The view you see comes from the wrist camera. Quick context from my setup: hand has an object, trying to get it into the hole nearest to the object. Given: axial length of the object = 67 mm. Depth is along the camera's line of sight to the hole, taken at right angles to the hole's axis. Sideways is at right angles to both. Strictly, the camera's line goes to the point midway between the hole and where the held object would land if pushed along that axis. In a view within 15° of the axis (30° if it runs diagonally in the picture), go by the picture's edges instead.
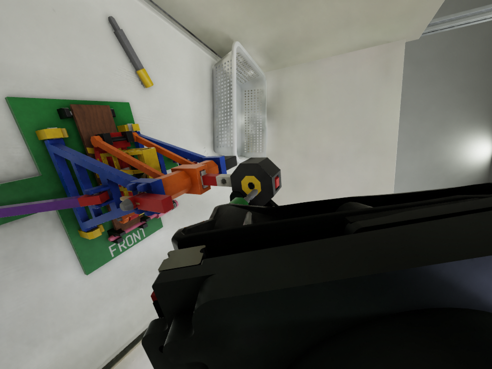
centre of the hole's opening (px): (251, 186)
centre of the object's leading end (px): (256, 190)
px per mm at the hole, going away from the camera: 0.8
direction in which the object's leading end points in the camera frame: [0.43, -0.35, 0.83]
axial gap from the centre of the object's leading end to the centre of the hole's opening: 10.7 mm
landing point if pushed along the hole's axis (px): (260, 186)
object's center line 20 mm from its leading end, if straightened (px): (247, 198)

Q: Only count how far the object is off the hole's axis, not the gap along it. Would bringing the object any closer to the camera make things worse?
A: Yes

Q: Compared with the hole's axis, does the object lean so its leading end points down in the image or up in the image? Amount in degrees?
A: 1° up

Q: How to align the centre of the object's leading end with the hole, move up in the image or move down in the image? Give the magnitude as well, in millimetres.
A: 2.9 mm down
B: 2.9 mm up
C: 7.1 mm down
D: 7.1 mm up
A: D
